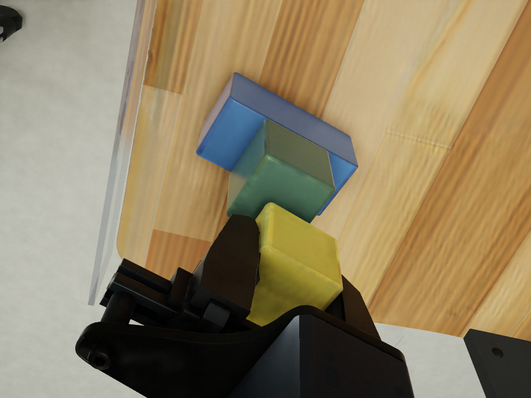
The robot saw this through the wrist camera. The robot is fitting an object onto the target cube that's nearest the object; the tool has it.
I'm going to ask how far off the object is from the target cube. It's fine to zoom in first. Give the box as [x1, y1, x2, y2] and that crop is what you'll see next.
[210, 80, 450, 320]
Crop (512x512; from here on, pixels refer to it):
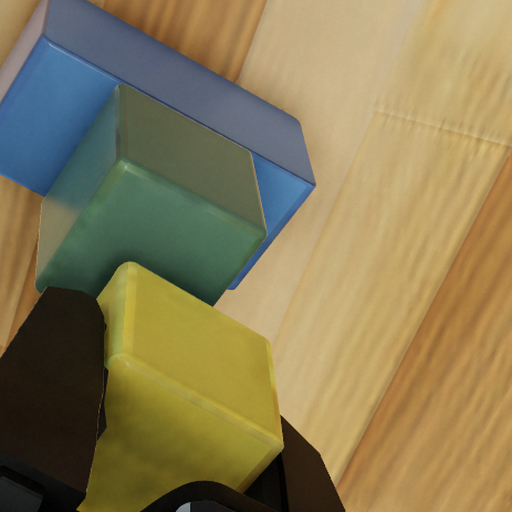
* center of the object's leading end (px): [151, 362]
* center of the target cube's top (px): [149, 265]
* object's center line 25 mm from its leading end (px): [148, 454]
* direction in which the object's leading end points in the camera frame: [0.04, -0.48, 0.88]
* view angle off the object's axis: 33°
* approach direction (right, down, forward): [0.00, -0.55, 0.84]
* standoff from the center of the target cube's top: 9.1 mm
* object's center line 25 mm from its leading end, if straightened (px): [155, 464]
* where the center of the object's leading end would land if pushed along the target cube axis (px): [150, 330]

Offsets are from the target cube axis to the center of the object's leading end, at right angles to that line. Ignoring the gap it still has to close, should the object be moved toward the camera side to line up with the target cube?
Yes

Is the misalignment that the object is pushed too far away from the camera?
Yes

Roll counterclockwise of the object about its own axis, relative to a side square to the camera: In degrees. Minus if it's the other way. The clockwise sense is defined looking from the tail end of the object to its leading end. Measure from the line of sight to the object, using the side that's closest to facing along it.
-32

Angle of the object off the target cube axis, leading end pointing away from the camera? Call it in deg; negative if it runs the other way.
5

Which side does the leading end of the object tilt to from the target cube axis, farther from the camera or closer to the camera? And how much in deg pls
farther, 5°

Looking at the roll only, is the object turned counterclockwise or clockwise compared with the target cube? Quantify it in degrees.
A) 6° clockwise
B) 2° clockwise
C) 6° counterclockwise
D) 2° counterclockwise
B

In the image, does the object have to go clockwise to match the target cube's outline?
No.
